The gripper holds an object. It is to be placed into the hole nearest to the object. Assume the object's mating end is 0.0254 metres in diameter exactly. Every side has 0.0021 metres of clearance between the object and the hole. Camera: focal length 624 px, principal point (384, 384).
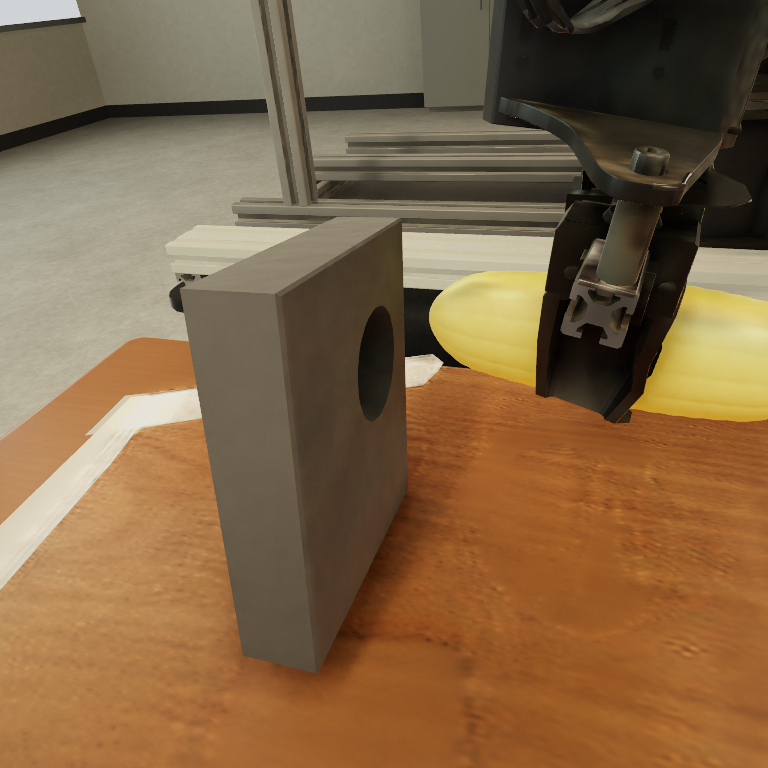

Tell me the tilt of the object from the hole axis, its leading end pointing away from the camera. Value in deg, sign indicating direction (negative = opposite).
3
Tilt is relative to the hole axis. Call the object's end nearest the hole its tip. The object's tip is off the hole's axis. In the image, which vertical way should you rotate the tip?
Down
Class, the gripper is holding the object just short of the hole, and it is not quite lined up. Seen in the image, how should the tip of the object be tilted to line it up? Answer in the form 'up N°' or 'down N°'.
down 5°
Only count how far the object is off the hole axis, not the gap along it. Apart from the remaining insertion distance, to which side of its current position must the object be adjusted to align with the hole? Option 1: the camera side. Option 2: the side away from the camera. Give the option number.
1
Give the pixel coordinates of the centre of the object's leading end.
(430, 312)
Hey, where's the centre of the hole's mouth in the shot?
(377, 363)
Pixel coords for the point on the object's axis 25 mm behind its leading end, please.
(521, 326)
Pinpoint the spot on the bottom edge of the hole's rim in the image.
(373, 421)
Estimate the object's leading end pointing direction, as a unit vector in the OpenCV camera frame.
[-0.93, -0.18, 0.33]
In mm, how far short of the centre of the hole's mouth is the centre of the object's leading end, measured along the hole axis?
9.1 mm
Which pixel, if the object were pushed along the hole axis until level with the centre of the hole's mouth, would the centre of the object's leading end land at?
(398, 310)
